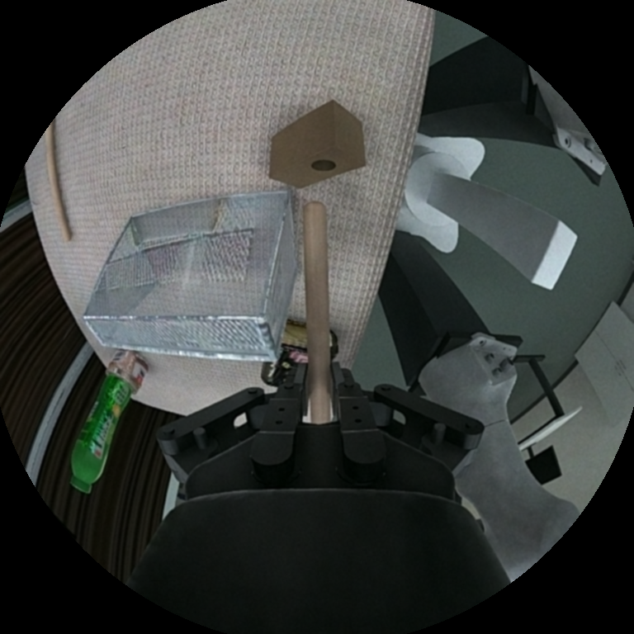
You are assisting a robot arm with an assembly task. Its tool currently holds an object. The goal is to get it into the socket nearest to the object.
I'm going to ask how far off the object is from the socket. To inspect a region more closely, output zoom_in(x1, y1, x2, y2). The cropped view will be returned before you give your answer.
zoom_in(230, 140, 400, 310)
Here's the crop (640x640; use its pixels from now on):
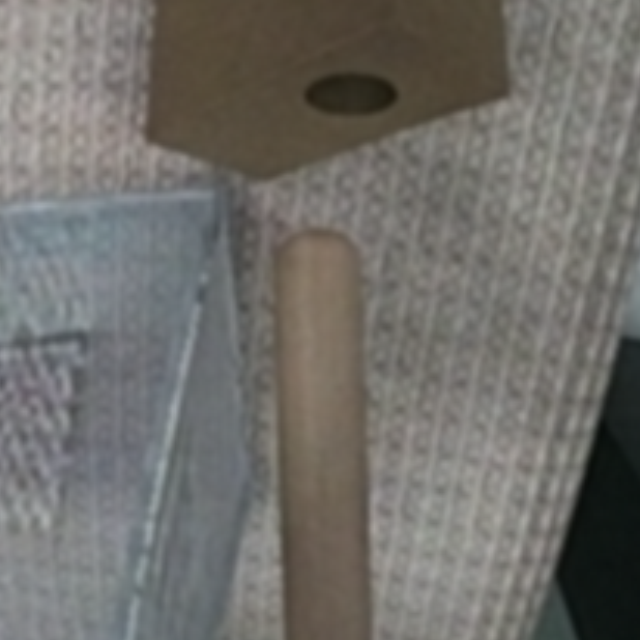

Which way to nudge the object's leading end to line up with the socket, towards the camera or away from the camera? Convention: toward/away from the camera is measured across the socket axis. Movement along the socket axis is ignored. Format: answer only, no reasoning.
towards

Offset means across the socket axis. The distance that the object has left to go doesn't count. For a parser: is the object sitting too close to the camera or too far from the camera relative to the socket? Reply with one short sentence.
It is too far from the camera.

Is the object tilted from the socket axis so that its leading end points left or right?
left

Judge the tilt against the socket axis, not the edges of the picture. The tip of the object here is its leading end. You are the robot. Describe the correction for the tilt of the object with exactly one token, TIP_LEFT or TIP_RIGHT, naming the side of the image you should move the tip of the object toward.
TIP_RIGHT

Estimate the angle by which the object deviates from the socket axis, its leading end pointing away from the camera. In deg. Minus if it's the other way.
0.1
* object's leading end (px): (316, 235)
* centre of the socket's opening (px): (351, 95)
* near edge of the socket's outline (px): (351, 72)
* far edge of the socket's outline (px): (350, 116)
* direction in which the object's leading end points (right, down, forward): [-0.03, -0.99, -0.14]
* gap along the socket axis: 26 mm
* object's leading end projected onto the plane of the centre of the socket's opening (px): (315, 106)
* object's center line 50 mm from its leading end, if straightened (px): (317, 517)
